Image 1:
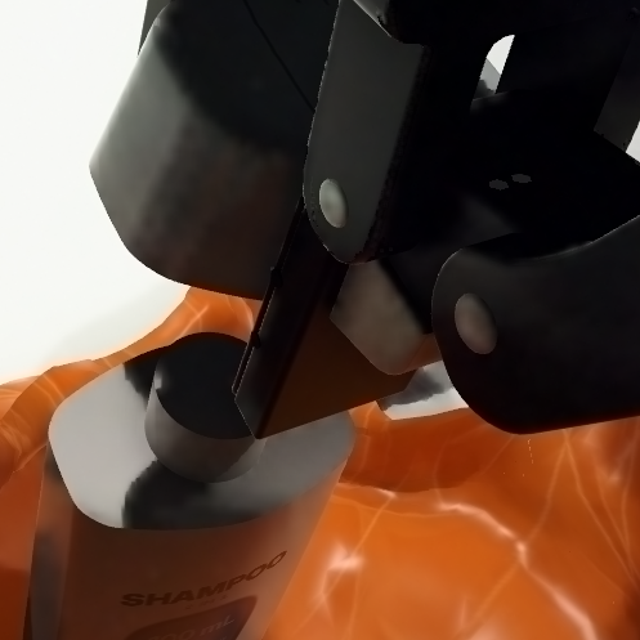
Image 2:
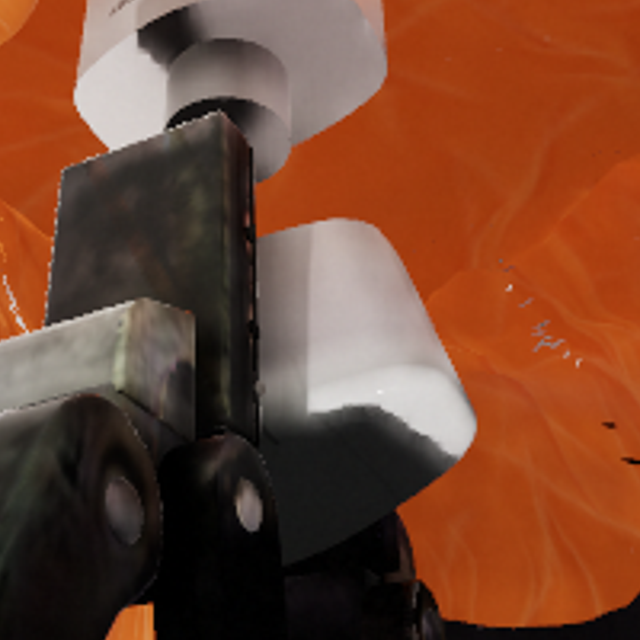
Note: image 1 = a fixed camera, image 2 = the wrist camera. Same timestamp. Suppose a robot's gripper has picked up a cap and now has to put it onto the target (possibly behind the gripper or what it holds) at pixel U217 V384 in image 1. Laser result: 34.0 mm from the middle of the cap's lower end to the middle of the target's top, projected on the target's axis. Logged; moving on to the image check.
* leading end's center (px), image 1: (270, 203)
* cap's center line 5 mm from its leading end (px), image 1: (289, 174)
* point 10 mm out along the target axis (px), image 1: (230, 340)
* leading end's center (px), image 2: (223, 343)
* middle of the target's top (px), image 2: (226, 144)
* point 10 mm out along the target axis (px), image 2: (224, 199)
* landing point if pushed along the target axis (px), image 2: (229, 132)
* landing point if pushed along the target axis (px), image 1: (221, 370)
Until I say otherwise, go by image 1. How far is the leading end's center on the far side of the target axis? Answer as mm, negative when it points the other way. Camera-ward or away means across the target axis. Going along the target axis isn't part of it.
+2
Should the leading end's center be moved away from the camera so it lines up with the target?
no
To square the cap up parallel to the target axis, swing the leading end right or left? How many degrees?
right, 13.2 deg
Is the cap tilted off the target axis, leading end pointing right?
no
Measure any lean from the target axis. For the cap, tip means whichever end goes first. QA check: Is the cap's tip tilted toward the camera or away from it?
The tip is tilted 7.0° toward the camera.
